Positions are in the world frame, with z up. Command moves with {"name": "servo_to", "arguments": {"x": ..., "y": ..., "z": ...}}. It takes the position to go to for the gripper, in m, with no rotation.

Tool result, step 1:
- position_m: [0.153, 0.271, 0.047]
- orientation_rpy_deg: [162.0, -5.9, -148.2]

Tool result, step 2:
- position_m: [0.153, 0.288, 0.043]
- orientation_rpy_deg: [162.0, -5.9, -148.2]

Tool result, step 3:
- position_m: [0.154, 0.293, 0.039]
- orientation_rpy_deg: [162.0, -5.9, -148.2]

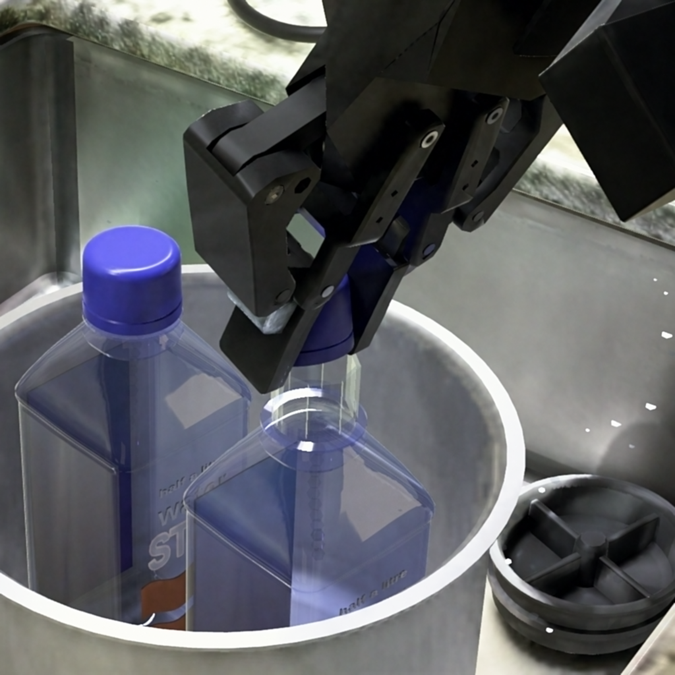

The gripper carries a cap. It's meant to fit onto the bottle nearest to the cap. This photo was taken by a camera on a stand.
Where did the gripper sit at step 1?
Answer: [0.153, 0.271, 0.047]
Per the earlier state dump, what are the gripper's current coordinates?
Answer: [0.154, 0.293, 0.039]
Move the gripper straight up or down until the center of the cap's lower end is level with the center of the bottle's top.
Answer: {"name": "servo_to", "arguments": {"x": 0.154, "y": 0.293, "z": 0.033}}
